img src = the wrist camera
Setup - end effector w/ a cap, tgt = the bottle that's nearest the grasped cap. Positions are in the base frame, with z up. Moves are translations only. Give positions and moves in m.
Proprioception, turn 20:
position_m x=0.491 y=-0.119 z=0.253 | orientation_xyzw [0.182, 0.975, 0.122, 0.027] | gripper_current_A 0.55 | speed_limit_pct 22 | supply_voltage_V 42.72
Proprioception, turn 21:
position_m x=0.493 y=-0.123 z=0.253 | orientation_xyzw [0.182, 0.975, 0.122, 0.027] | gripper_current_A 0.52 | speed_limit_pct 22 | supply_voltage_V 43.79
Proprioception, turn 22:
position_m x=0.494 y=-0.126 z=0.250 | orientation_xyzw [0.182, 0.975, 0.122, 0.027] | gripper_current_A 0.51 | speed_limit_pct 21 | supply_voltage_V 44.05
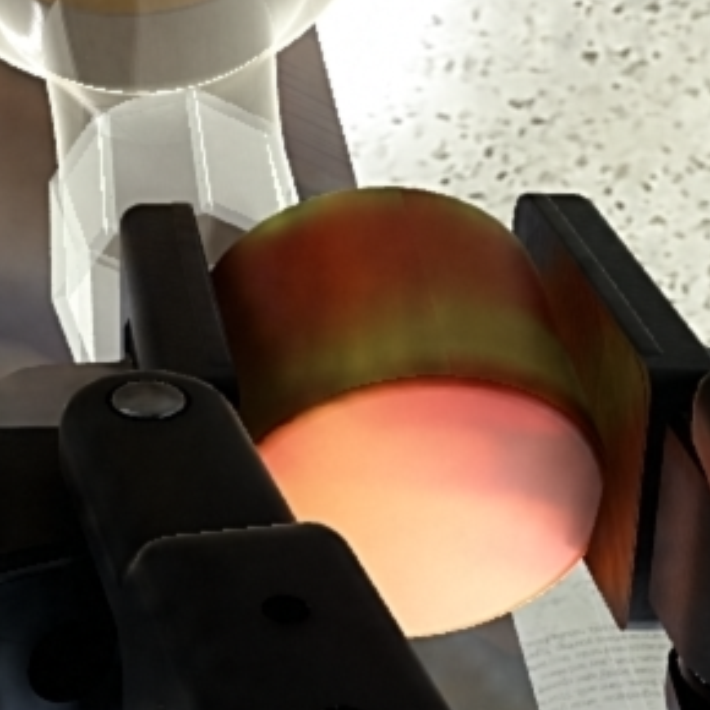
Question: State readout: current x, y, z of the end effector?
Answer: x=0.494 y=-0.126 z=0.250
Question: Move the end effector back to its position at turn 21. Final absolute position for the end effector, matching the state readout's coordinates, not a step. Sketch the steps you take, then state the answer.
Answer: Now at x=0.494 y=-0.126 z=0.250
Move by x=-0.001 y=0.003 z=0.003
x: 0.494 - 0.001 = 0.493
y: -0.126 + 0.003 = -0.123
z: 0.250 + 0.003 = 0.253
Answer: x=0.493 y=-0.123 z=0.253
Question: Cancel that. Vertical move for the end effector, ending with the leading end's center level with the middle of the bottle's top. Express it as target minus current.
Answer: x=0.000 y=0.000 z=-0.009
